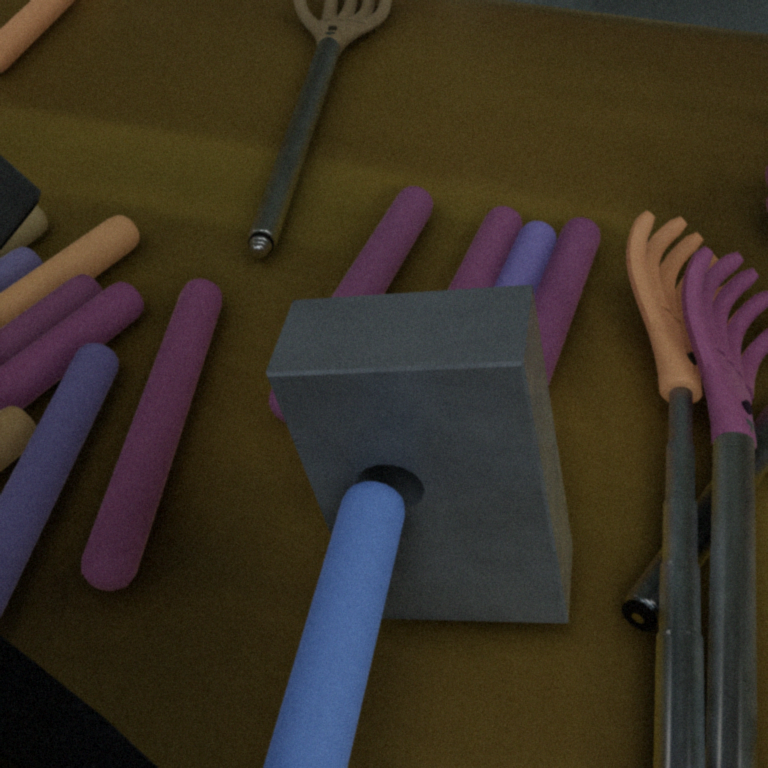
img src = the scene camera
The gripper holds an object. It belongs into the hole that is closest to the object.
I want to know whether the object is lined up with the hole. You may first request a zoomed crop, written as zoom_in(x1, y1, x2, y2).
zoom_in(180, 400, 530, 750)
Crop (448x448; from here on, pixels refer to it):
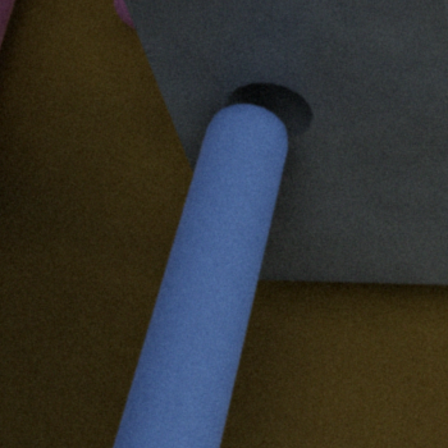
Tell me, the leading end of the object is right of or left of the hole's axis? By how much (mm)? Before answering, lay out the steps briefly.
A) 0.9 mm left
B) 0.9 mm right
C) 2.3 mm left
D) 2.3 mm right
Leading end at [250, 125], hole at [269, 111]
Gap along the axis ≈ 2.5 mm
Pushed straight in, it lands at [253, 113]
Its miss has a component of 14.9 px left
Scale that way ≈ 6.47 px/mm
Offset = 14.9 / 6.47 = 2.3 mm
So: C
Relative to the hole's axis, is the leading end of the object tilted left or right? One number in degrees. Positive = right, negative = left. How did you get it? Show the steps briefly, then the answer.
Leading end at [250, 125]
30 mm back along its center line: [207, 291]
If it were straight, that would be at [210, 293]
The difference has a component of 4.0 px left
At about 7.29 px/mm, that's 4.0 / 7.29 = 0.5 mm
Its back end leans asin(0.5 / 30) = 1° that way, so its leading end points right
So: 1
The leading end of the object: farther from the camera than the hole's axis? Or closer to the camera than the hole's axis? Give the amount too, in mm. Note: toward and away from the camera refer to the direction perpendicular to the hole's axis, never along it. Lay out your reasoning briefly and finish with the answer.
Leading end at [250, 125], hole at [269, 111]
Gap along the axis ≈ 2.5 mm
Pushed straight in, it lands at [253, 113]
Its miss has a component of 5.1 px farther from the camera
Scale that way ≈ 4.1 px/mm
Offset = 5.1 / 4.1 = 1.2 mm
So: farther, 1.2 mm
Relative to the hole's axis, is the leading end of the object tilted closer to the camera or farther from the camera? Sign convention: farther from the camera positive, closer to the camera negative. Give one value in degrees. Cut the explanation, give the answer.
0
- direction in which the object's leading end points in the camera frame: [0.19, -0.68, 0.71]
